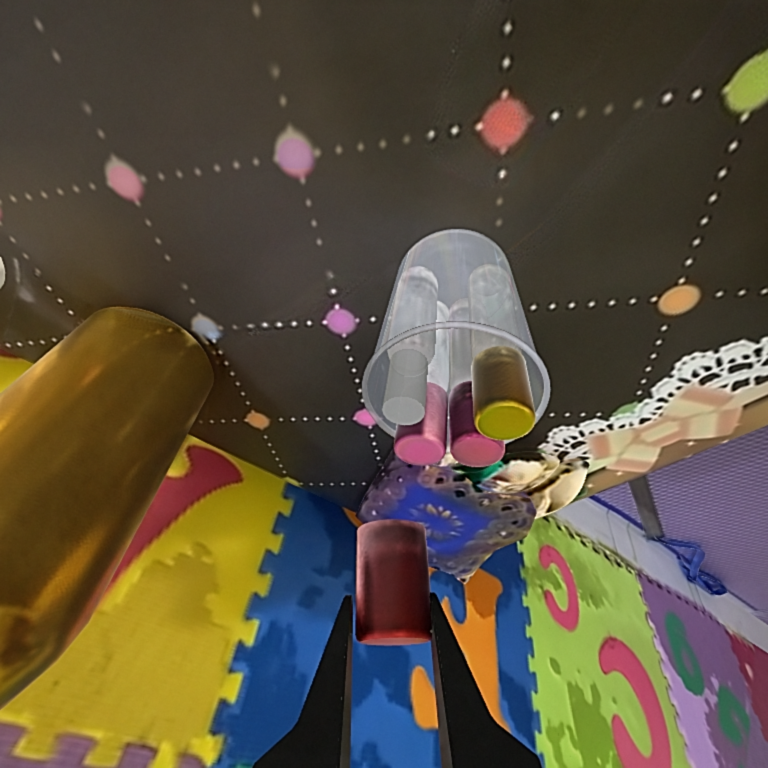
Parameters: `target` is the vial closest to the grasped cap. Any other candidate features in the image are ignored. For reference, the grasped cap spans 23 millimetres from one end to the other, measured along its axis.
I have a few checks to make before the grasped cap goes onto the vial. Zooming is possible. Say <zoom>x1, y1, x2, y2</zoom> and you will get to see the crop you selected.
<zoom>200, 340, 590, 730</zoom>
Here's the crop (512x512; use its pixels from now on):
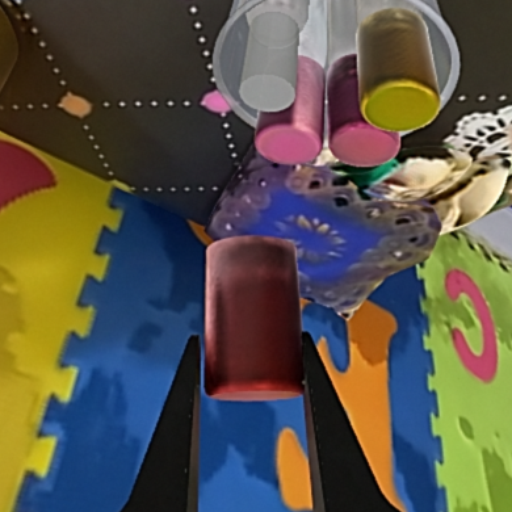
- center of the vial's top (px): [267, 93]
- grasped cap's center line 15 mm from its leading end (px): [253, 338]
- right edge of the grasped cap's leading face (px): [295, 249]
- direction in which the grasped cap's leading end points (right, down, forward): [-0.02, -0.79, 0.61]
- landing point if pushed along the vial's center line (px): [266, 112]
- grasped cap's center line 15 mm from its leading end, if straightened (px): [241, 335]
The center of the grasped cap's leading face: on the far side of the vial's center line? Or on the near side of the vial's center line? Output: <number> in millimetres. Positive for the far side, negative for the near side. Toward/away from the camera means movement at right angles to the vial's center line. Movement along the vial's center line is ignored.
7
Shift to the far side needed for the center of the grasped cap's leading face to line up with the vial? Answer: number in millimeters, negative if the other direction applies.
-7
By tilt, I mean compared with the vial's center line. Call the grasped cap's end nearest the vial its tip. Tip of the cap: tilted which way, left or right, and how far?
8° to the left
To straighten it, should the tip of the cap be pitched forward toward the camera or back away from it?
The tip should be pitched back away from the camera.
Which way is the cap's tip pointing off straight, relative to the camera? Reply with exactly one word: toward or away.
toward
